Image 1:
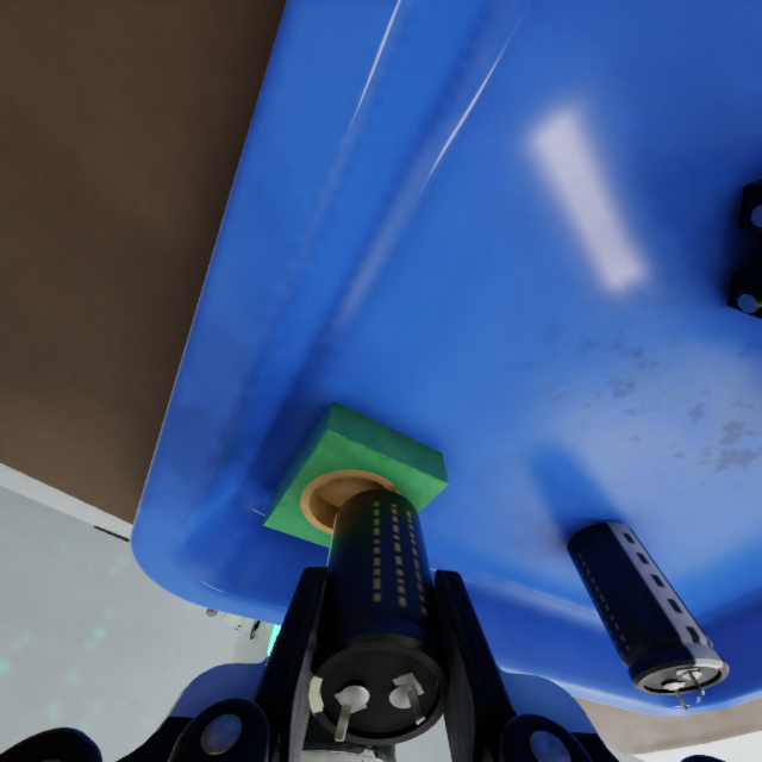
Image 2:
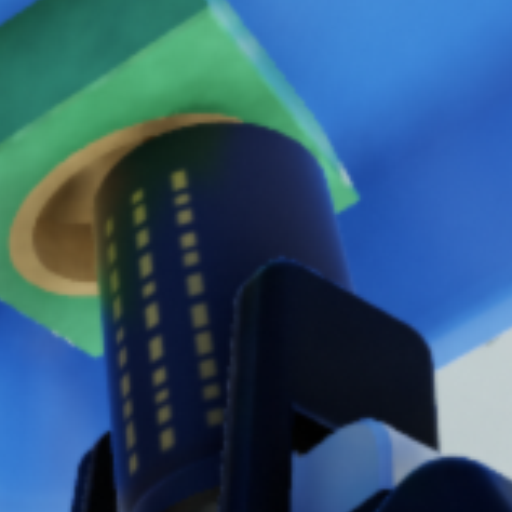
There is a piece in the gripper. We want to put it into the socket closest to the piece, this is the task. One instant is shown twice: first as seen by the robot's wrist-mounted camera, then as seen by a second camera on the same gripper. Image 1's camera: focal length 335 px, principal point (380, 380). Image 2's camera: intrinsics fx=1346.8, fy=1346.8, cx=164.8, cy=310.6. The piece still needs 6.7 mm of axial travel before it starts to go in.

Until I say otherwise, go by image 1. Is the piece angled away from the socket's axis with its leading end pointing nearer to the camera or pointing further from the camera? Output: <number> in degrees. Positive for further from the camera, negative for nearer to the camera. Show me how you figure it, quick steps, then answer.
If it were straight, the piece would be seen about 55° from end-on
It's seen about 38° from end-on
Its tail end leans 55 - 38 = 17° nearer to the camera, so its leading end points further from the camera
Final answer: +17
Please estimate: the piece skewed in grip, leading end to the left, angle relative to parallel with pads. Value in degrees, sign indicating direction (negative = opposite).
+1
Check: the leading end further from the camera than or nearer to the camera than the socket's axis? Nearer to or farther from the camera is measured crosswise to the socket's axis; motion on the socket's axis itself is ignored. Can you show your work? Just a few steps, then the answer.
Image 1: leading end at (377, 525), socket at (352, 506)
Image 2: leading end at (210, 206), socket at (144, 211)
Let g be the gap along the axis, d the offset away from image 1's camera, and s the offset to the right in image 1
s ≈ 9.4 mm
In image 1 it looks 5.9 mm out along the axis: 0.79 g + 0.61 d - 0.03 s = 5.9
In image 2 it looks 7.9 mm across the axis (right is positive): 0.68 d + 0.73 s = 7.9
Solving: g = 6.6 mm, d = 1.5 mm
Final answer: further
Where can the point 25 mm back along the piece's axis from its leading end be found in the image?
(378, 585)
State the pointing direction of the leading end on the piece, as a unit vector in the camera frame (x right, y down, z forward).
[-0.02, -0.24, 0.97]
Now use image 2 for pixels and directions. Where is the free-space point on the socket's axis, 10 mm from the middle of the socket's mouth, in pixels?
(171, 270)
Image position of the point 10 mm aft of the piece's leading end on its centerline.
(219, 263)
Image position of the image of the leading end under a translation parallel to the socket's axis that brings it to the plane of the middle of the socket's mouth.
(191, 166)
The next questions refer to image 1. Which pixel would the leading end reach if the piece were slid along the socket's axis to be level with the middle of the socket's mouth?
(377, 509)
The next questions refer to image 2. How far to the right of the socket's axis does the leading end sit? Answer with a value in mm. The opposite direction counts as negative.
+8.0
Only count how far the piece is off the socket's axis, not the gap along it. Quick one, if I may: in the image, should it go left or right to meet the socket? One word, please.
left
